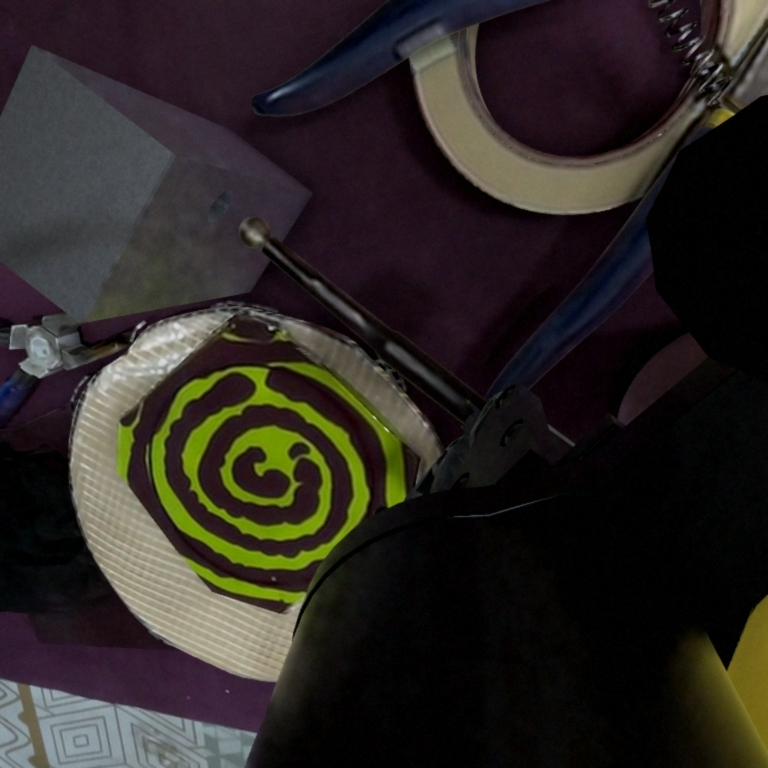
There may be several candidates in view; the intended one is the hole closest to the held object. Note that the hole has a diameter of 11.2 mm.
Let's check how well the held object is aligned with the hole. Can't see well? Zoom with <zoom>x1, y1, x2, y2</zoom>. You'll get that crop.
<zoom>150, 130, 320, 300</zoom>
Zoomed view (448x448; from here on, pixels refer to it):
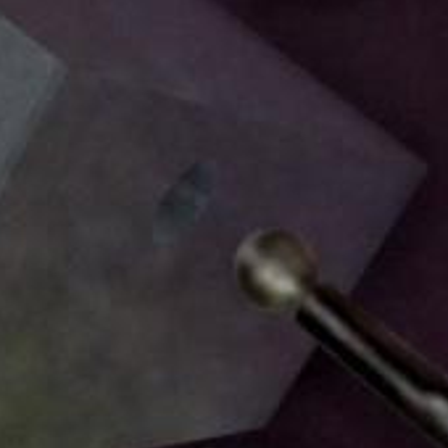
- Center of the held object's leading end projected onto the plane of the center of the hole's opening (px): x=195, y=206
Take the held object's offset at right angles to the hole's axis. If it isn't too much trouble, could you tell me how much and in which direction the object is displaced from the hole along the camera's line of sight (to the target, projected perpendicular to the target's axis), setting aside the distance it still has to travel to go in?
2.9 mm away from the camera
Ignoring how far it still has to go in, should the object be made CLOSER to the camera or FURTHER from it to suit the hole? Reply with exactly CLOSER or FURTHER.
CLOSER
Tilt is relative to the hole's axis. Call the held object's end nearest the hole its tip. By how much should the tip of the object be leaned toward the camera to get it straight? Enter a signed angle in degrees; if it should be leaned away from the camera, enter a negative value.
-5°
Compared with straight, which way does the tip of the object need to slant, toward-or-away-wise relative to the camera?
Away from the camera
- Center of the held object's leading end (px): x=244, y=243
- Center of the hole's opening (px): x=185, y=202
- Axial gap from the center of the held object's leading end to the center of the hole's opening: 7.2 mm
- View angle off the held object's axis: 74 deg
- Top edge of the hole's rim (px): x=214, y=162
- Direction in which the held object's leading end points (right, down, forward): [-0.78, -0.62, -0.07]
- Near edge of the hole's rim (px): x=168, y=189
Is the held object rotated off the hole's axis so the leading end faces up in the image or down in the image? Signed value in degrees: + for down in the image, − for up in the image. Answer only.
-1
